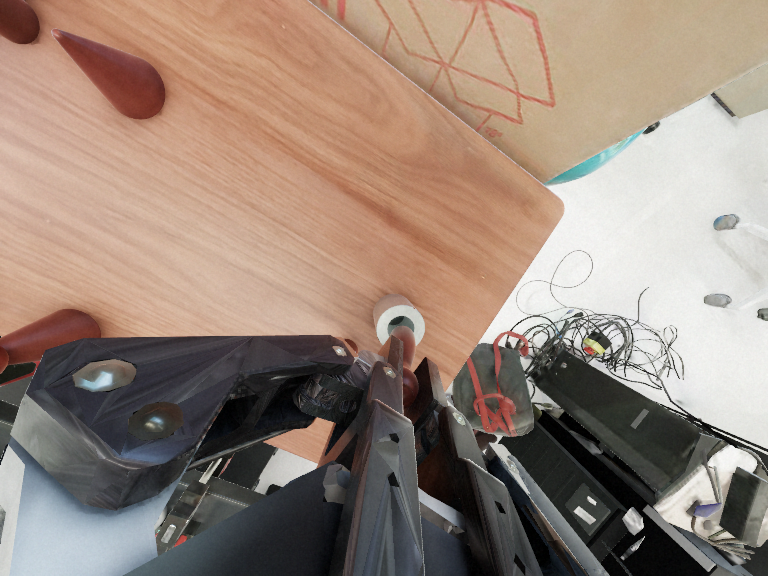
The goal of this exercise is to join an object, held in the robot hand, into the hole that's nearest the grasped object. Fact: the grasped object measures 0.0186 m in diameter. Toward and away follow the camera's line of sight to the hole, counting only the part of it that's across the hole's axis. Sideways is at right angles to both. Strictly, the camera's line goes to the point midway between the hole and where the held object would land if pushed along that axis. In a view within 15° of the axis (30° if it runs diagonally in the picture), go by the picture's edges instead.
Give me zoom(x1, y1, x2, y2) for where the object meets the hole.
zoom(340, 300, 440, 400)
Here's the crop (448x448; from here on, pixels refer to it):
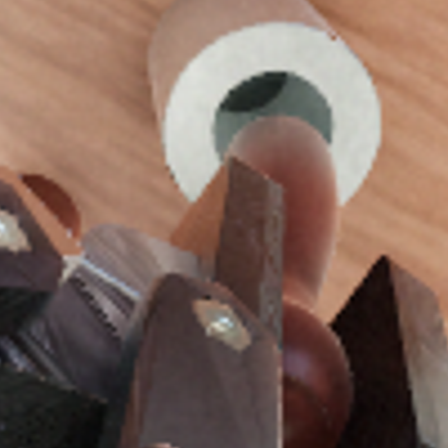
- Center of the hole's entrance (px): (273, 130)
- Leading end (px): (278, 165)
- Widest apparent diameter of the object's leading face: 109 px
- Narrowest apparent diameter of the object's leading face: 103 px
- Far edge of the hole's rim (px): (298, 182)
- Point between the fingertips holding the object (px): (284, 282)
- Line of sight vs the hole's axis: 22°
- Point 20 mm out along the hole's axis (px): (296, 177)
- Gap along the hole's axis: 0.27 cm
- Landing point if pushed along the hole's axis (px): (275, 159)
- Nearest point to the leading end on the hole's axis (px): (276, 136)
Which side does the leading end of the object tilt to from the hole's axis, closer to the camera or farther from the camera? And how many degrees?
Farther, 6°
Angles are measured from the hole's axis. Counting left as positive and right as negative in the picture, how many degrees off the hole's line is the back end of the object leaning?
10°
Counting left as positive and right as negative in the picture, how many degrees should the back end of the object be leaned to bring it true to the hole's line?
-10°
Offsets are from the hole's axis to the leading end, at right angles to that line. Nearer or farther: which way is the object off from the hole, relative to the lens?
Farther
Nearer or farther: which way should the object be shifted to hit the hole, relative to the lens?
Nearer
